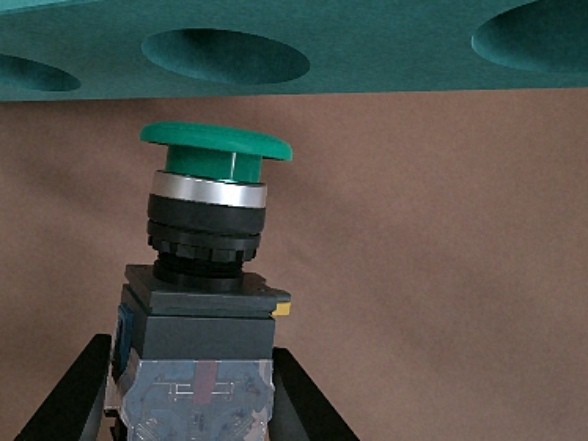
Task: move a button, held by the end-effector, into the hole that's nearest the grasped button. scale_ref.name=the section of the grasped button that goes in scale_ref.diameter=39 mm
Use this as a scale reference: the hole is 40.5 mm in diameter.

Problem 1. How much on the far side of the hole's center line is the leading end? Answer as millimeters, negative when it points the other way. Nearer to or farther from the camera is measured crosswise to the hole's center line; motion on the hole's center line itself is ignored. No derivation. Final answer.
+11
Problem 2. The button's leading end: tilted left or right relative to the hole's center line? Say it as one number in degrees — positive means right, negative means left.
+0.6
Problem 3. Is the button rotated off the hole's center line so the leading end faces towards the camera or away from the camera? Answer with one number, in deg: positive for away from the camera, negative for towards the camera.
-7.0
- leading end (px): [217, 126]
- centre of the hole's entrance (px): [225, 60]
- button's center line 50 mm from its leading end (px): [192, 323]
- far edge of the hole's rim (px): [222, 82]
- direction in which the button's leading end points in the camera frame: [0.13, -0.99, 0.04]
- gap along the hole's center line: 14 mm
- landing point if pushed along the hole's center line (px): [224, 72]
